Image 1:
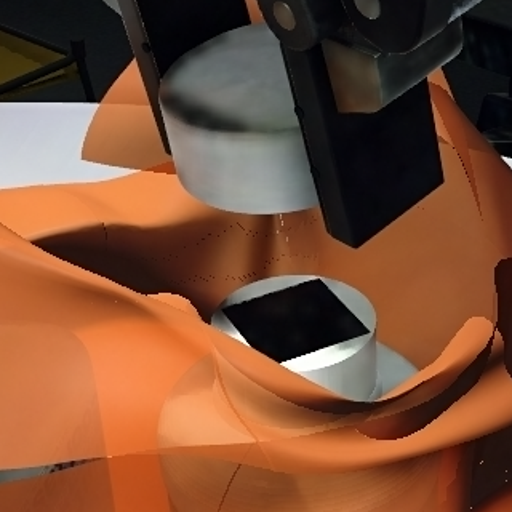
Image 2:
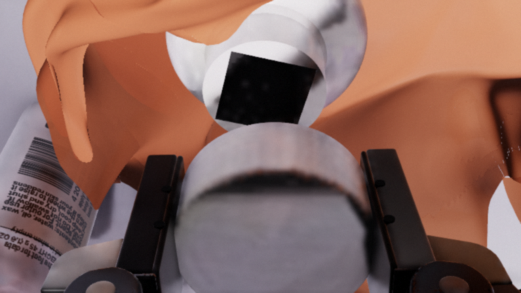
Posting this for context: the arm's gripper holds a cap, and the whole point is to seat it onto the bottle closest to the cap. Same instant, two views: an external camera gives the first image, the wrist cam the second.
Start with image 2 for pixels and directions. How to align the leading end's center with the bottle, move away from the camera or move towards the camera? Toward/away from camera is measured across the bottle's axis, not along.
towards
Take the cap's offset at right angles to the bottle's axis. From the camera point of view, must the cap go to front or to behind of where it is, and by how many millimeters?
To front, 3.0 mm
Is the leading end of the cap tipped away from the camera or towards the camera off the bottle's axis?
away
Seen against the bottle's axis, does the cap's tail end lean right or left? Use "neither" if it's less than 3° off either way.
neither
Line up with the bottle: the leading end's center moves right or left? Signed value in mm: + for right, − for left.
-2.8
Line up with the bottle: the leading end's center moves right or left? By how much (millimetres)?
left, 2.8 mm
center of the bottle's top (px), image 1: (292, 320)
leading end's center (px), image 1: (286, 148)
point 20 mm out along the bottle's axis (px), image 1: (287, 228)
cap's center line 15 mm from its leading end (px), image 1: (273, 72)
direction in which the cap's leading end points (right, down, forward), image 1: [0.15, 0.79, 0.59]
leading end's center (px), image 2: (274, 201)
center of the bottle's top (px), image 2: (264, 94)
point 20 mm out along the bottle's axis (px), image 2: (262, 147)
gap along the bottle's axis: 33.8 mm
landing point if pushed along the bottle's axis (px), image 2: (275, 104)
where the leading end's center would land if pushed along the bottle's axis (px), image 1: (295, 308)
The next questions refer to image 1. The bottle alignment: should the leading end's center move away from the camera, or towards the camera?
towards
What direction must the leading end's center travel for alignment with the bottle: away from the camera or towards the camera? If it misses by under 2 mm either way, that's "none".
towards
